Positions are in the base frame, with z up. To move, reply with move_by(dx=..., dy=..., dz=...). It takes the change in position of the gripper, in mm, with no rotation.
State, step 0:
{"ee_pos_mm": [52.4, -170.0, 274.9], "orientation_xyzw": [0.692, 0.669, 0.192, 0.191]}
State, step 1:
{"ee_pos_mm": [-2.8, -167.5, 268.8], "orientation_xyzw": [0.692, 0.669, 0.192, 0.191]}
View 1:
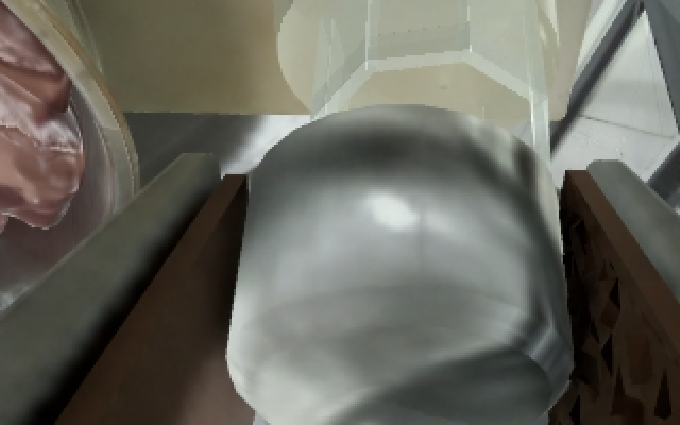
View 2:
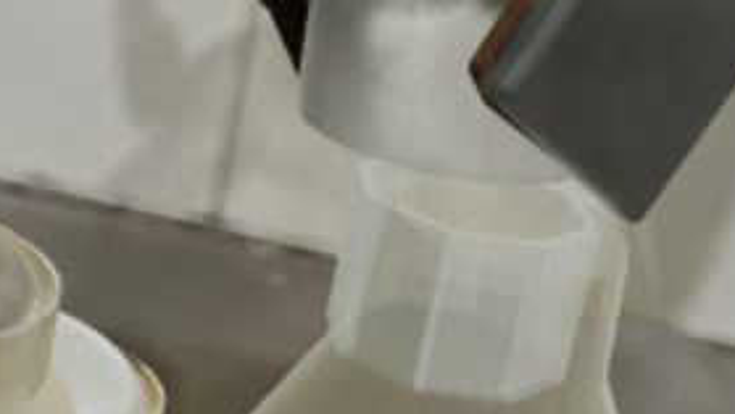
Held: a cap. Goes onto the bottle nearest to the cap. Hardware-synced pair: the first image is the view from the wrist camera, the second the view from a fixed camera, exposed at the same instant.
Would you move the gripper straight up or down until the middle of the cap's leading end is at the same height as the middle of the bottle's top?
move_by(dx=0.0, dy=0.0, dz=-6.4)

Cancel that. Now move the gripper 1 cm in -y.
move_by(dx=0.0, dy=-10.0, dz=0.0)

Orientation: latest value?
[0.692, 0.669, 0.192, 0.191]
